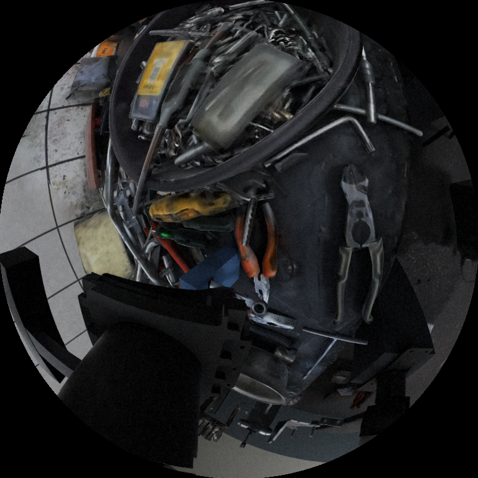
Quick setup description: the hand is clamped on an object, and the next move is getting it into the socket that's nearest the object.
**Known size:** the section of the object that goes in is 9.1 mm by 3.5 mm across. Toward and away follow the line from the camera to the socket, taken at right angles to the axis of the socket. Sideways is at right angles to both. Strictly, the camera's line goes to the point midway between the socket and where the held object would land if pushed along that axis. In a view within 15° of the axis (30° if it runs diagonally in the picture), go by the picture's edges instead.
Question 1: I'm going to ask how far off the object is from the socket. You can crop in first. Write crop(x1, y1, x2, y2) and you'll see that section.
crop(170, 220, 270, 320)
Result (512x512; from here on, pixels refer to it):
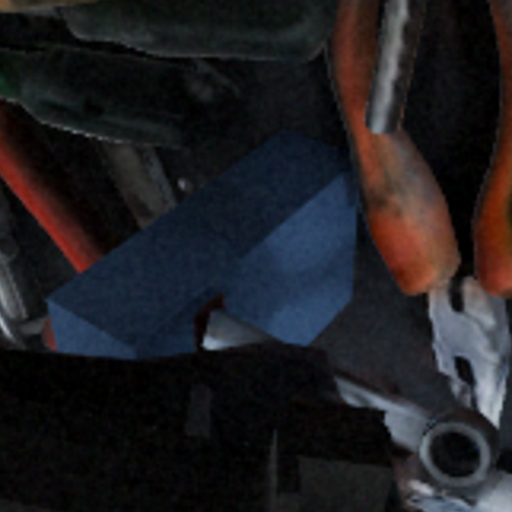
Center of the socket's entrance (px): [210, 331]
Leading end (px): [210, 327]
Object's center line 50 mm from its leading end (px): [421, 431]
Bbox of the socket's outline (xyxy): [195, 294, 224, 366]
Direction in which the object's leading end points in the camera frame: [-0.88, -0.33, 0.35]
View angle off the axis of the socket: 62°
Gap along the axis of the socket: 2.1 mm
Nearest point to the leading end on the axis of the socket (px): [218, 335]
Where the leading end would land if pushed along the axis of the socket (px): [203, 323]

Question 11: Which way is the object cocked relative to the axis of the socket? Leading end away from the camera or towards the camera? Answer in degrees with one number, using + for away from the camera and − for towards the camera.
-5

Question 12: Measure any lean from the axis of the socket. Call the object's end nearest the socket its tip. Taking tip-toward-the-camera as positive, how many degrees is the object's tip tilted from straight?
5 degrees

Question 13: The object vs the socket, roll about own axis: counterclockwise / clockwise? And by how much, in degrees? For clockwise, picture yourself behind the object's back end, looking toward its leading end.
Unclear from this view: somewhere between 25° clockwise and 11° counterclockwise. I'd look again from closer, or from another side.

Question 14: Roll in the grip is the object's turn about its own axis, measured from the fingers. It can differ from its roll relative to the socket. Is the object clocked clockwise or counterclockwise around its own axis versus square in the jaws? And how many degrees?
Can't tell exactly from this view: somewhere between 5° clockwise and 31° counterclockwise. A closer look or another angle would help.

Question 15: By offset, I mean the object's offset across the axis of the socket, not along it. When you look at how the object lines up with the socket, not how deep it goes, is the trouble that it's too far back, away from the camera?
No

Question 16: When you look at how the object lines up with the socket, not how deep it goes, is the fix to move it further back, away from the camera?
Yes

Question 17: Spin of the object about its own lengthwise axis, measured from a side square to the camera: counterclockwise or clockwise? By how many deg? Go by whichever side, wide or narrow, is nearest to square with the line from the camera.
Unclear from this view: somewhere between 0° and 35° counterclockwise. I'd look again from closer, or from another side.
